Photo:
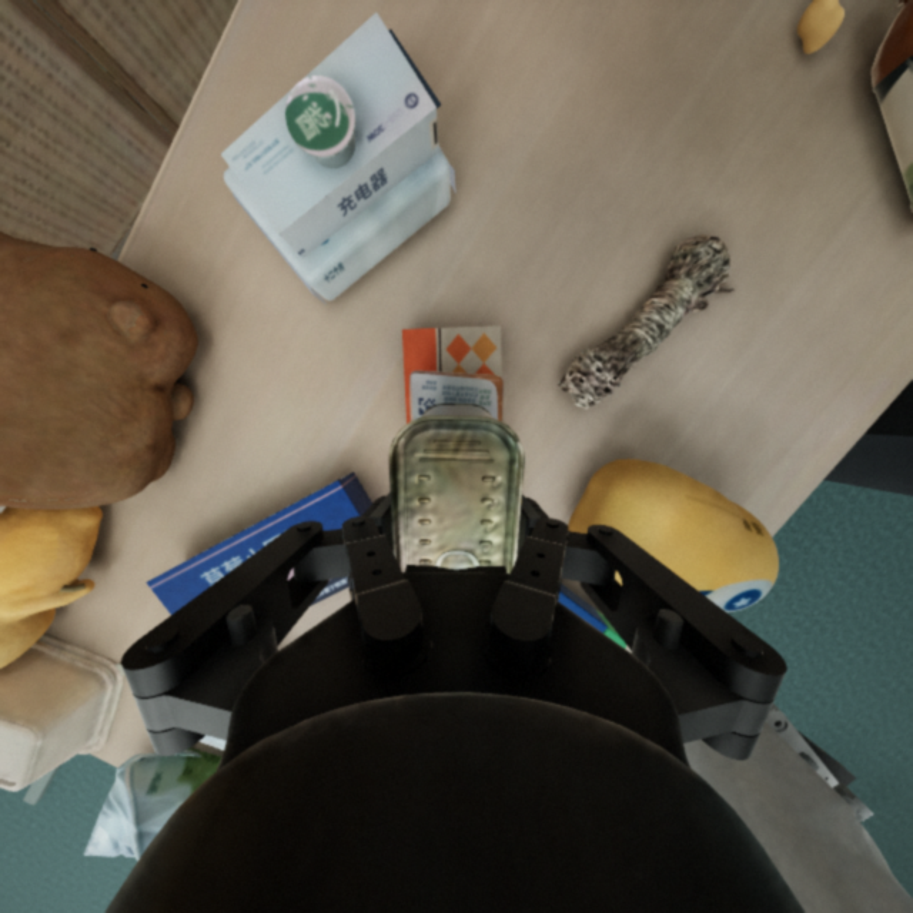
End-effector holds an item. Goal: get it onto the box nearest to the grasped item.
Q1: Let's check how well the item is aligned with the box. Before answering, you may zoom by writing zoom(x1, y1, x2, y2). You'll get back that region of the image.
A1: zoom(190, 300, 700, 810)
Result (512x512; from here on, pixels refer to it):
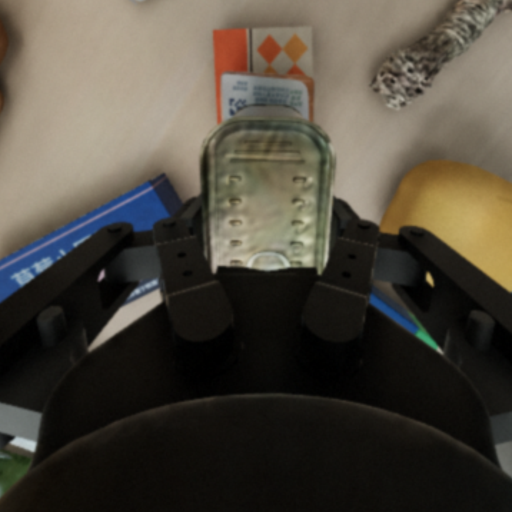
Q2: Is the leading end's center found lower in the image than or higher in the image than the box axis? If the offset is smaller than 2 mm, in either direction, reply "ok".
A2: ok
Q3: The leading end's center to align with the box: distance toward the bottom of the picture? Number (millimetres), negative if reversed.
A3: +0.7
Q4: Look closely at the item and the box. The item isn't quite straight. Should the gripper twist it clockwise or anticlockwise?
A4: anticlockwise
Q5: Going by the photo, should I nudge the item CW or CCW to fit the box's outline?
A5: Nudge it 3° CCW.
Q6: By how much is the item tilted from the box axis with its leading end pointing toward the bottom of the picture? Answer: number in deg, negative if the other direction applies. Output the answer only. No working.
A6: -7
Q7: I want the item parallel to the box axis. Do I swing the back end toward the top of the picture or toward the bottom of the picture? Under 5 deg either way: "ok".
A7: Up
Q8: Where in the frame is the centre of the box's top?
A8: (266, 159)
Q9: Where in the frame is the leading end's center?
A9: (267, 172)
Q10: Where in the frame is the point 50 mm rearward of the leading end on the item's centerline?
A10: (266, 201)
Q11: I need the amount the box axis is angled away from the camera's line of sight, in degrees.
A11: 9 deg
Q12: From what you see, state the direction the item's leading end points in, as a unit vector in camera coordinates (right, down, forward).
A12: [0.00, -0.27, 0.96]
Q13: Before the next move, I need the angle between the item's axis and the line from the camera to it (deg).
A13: 19 deg
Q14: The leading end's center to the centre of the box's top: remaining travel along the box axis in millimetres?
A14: Can't tell exactly from nearly end-on: probably 39 to 66 mm. A side view would help.
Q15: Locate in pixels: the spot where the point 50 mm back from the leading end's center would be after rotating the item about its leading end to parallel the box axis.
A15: (267, 190)
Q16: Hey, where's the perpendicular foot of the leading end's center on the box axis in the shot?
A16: (266, 173)
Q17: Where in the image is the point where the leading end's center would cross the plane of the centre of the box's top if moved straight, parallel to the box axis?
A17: (267, 159)
